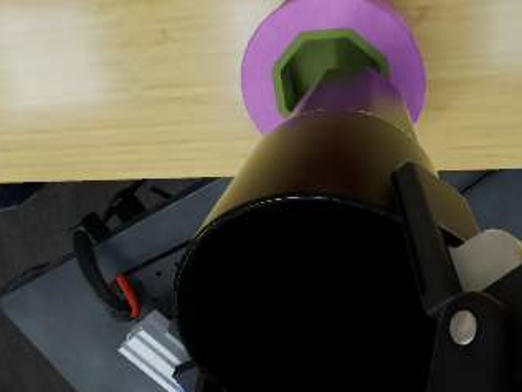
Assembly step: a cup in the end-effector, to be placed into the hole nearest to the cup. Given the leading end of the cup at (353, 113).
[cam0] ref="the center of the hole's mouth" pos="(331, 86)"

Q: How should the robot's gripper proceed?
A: Move the cup 14 mm to the left and 3 mm nearer to the camera. Then guide it straight in.
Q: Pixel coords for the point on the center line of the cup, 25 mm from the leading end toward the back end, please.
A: (349, 135)
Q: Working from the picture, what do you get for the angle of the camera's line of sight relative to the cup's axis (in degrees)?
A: 24 degrees
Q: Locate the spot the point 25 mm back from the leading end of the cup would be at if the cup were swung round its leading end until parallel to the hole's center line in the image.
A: (350, 135)
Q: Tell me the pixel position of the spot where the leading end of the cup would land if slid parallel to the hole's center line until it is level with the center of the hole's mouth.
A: (355, 96)
